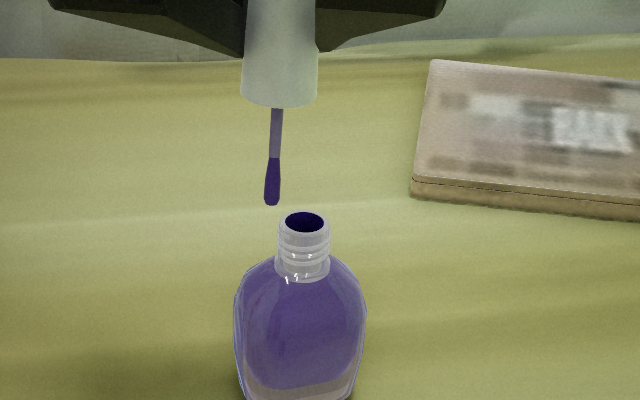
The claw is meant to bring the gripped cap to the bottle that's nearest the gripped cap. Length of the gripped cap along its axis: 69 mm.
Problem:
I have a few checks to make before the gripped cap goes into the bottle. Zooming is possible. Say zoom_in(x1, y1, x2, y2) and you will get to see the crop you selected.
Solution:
zoom_in(170, 110, 360, 300)
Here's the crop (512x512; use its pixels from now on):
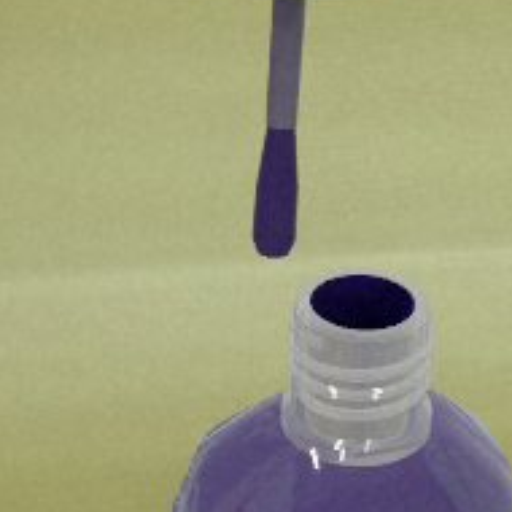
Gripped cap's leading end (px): (273, 251)
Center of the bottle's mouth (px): (362, 301)
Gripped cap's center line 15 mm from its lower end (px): (283, 96)
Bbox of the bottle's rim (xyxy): [311, 273, 413, 329]
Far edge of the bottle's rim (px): (363, 273)
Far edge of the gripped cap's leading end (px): (273, 241)
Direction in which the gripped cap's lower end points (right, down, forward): [-0.08, 0.89, 0.45]
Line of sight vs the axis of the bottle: 57°
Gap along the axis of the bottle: 2.6 mm
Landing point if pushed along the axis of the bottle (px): (272, 276)
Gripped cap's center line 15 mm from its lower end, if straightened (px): (277, 102)
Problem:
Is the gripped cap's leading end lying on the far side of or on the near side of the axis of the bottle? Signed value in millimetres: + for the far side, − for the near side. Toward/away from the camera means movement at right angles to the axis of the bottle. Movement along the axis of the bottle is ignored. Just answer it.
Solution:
3.4
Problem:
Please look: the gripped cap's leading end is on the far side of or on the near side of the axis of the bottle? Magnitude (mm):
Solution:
3.4 mm to the far side
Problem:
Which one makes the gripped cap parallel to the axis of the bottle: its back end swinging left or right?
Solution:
Left
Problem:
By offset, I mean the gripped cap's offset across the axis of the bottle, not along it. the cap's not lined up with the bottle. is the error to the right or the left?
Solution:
to the left
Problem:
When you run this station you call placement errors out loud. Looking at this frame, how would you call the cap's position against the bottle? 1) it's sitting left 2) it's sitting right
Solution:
1
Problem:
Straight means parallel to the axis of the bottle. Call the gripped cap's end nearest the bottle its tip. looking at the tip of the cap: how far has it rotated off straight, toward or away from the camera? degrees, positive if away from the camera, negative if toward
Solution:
-5°
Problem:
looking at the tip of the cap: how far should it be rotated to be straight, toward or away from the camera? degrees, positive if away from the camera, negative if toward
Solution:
+5°
